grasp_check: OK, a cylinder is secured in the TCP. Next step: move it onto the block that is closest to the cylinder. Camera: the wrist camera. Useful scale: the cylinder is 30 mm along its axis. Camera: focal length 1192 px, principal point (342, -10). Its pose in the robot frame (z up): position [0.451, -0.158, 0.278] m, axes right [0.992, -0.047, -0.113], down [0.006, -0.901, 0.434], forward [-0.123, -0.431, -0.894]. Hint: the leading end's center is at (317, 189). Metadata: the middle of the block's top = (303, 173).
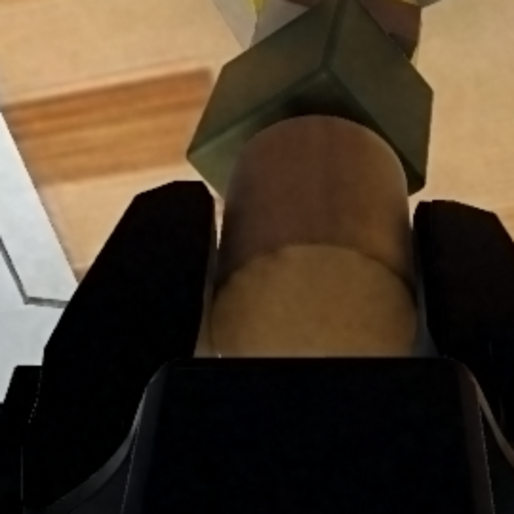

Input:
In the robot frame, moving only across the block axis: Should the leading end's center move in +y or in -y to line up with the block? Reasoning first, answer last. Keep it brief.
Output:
Move right ≈ -2.7 mm, along [0.97, -0.25, 0.00]
Move away from the camera ≈ 2.7 mm, along [-0.25, -0.97, 0.00]
y: -2.7 × -0.25 + 2.7 × -0.97 = -1.9 mm
Answer: -y
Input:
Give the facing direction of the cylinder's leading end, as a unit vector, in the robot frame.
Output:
[-0.12, 0.02, -0.99]
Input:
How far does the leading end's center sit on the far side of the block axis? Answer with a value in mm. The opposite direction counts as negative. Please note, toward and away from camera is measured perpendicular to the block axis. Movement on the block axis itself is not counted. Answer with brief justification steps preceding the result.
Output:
Leading end at (317, 189), block at (303, 173)
Gap along the axis ≈ 7.0 mm
Pushed straight on, it lands at (322, 164)
Its miss has a component of 13.8 px toward the camera
Scale that way ≈ 5.12 px/mm
Offset = 13.8 / 5.12 = 2.7 mm
Answer: -2.7
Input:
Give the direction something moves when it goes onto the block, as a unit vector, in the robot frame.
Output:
[0.00, 0.00, -1.00]
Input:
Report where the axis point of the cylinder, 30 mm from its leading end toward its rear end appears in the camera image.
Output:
(314, 323)
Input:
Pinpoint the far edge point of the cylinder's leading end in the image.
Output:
(300, 259)
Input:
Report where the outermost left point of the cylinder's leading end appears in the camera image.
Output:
(228, 174)
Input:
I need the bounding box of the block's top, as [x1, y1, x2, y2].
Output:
[180, 66, 429, 270]
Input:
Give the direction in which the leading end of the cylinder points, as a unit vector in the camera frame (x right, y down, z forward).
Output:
[-0.01, -0.45, 0.89]
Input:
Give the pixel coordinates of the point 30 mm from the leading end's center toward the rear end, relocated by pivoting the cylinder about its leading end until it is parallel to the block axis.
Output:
(287, 320)
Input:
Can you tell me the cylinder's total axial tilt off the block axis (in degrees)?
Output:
7°
